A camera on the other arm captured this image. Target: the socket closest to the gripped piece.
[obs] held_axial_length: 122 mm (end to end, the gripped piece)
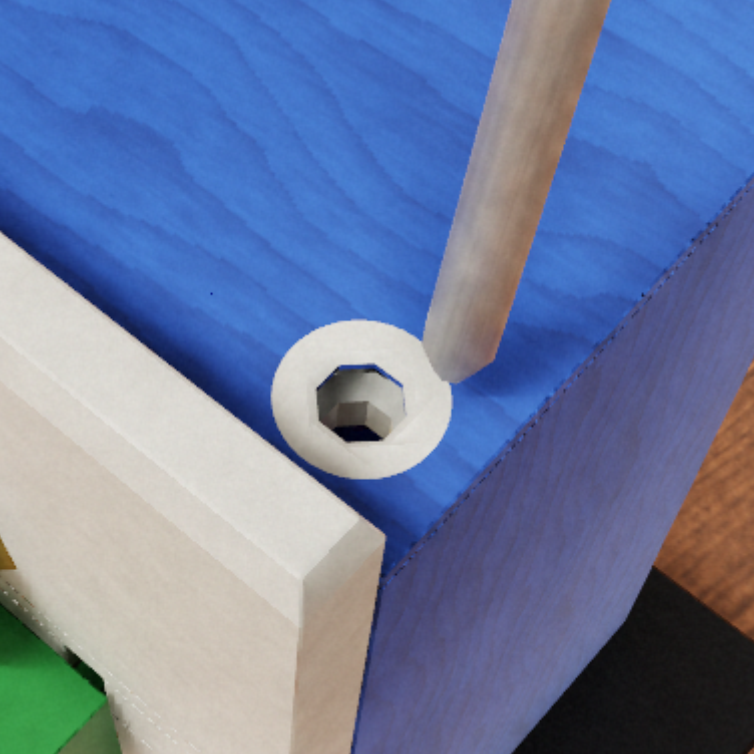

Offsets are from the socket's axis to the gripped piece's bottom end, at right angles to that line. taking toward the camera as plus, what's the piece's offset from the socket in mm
-2.0 mm

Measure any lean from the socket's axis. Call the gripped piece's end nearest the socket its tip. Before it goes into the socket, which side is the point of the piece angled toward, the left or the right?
It's angled toward the left.

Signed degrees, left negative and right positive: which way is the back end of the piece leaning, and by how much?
+3°

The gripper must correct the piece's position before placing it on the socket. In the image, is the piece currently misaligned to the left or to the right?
To the right

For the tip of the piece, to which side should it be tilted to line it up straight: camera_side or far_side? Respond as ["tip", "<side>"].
["tip", "far_side"]
